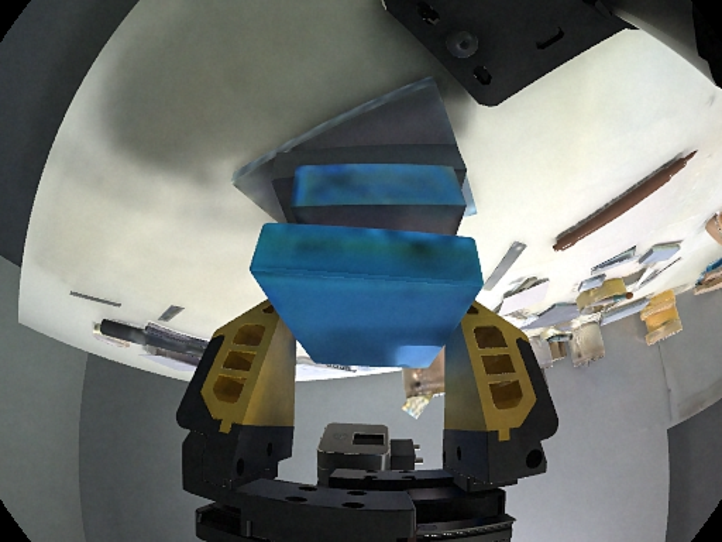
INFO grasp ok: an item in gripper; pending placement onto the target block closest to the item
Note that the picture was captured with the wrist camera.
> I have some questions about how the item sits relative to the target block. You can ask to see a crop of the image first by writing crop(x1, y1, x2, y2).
crop(130, 70, 500, 440)
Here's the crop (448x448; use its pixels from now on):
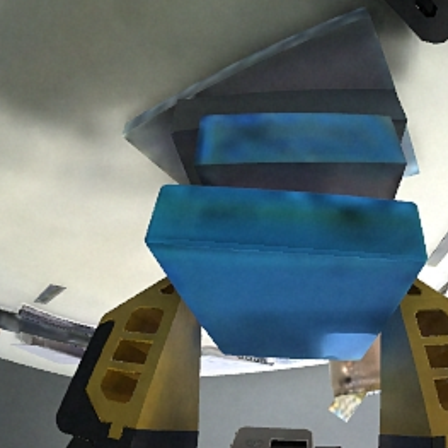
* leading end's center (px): (291, 275)
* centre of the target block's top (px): (304, 222)
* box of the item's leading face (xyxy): [161, 183, 422, 323]
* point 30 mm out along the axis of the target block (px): (311, 294)
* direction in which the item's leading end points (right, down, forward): [0.05, -0.84, 0.54]
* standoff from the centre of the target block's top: 22 mm
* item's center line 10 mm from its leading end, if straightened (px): (292, 301)
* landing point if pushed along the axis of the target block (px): (287, 223)
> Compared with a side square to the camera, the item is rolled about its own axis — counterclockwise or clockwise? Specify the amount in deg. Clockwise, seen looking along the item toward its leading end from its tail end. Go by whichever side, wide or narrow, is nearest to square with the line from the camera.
1° counterclockwise
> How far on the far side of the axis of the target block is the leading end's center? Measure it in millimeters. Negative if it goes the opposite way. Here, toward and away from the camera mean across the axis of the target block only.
0
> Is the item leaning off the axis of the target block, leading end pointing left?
no
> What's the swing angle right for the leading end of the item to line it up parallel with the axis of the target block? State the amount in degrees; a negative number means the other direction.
-5
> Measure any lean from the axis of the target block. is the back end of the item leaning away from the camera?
no
